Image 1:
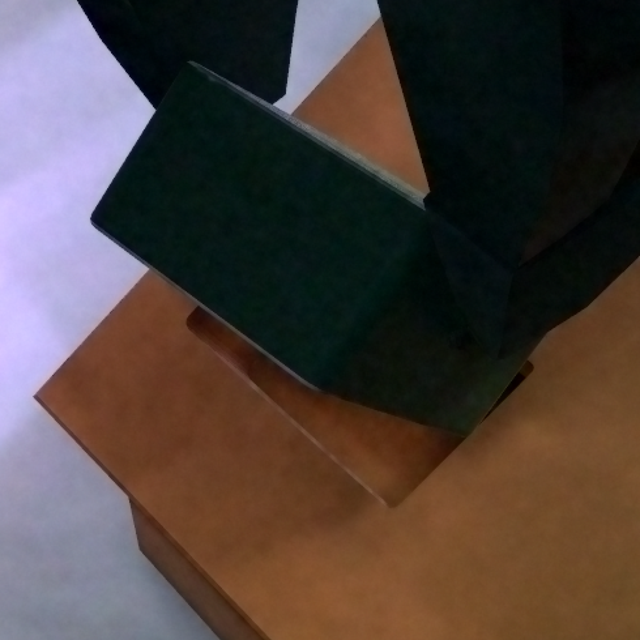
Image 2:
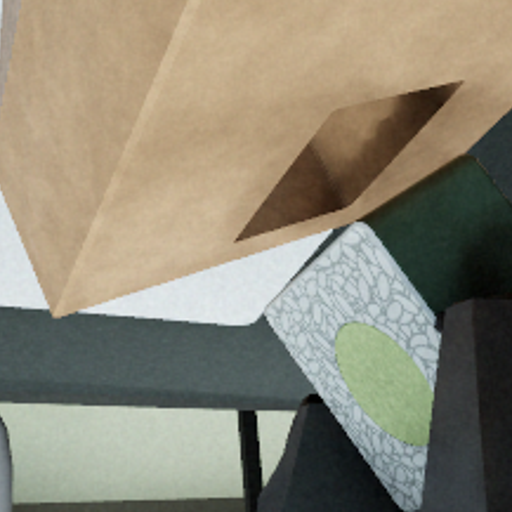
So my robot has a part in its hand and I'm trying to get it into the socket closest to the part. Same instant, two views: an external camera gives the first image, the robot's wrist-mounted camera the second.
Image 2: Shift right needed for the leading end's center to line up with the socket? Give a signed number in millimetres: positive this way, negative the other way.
+2.7
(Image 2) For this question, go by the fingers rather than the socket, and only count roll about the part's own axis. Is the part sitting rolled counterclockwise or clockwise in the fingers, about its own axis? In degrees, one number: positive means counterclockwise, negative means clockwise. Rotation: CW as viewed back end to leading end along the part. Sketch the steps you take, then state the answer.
Across its leading end, its midline runs from (302, 270) to (406, 201)
Square in the fingers, that would run from (303, 268) to (404, 203)
So it's rolled about 4° counterclockwise
Answer: +4
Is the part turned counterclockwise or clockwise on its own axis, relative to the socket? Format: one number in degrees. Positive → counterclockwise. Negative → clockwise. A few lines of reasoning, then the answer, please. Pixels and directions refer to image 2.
Across its leading end, its midline runs from (302, 270) to (406, 201)
Matched to the socket, that would run from (303, 268) to (404, 203)
So it's rolled about 4° counterclockwise
Answer: +4
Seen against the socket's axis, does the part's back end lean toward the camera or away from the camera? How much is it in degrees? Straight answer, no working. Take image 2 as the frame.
Away, 9°
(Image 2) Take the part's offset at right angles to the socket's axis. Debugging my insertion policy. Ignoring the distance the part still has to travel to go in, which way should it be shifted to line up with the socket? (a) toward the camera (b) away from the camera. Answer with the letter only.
b
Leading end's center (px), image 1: (406, 288)
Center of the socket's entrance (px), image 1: (347, 342)
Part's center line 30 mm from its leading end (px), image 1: (272, 228)
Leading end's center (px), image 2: (356, 234)
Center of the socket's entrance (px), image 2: (342, 166)
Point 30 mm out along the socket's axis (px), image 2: (433, 339)
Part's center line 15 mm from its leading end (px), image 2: (420, 322)
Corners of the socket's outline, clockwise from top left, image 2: (331, 110), (468, 78), (349, 207), (232, 243)
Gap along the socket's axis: 13.2 mm
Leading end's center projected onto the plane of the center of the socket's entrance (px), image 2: (315, 154)
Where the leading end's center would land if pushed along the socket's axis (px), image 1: (439, 325)
